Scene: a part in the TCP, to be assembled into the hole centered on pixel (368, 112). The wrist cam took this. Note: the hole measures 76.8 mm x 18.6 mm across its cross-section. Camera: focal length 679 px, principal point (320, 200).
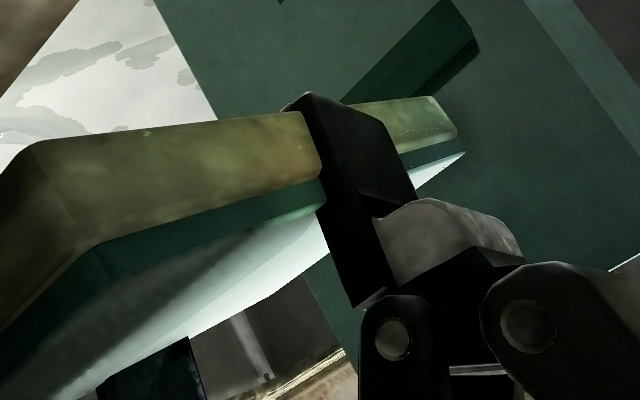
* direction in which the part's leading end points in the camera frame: [0.48, -0.17, 0.86]
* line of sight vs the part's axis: 29 degrees
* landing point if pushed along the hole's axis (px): (383, 196)
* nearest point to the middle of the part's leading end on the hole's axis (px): (329, 113)
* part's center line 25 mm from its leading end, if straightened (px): (281, 215)
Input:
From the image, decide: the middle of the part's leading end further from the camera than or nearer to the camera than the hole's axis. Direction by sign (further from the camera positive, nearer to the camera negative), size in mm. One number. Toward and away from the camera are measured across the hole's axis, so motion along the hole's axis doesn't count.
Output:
-2.0
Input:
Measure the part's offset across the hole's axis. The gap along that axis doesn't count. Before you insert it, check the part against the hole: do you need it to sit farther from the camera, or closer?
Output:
Farther
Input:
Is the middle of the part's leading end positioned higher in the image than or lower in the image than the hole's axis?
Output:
lower
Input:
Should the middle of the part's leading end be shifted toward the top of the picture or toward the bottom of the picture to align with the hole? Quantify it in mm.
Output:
24.5 mm up
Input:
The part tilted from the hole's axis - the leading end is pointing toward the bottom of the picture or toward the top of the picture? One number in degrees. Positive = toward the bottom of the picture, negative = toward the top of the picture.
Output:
-4
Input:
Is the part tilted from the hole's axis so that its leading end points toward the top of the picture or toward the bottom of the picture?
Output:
up
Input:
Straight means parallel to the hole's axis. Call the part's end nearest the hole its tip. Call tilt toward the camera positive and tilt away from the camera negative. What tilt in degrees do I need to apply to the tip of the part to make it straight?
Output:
+10°
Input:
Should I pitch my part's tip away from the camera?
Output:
No.
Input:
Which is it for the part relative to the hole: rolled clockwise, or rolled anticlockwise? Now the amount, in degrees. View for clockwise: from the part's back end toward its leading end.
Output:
1 degree clockwise
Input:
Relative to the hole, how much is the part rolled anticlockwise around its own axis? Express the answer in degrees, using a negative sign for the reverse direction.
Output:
-1
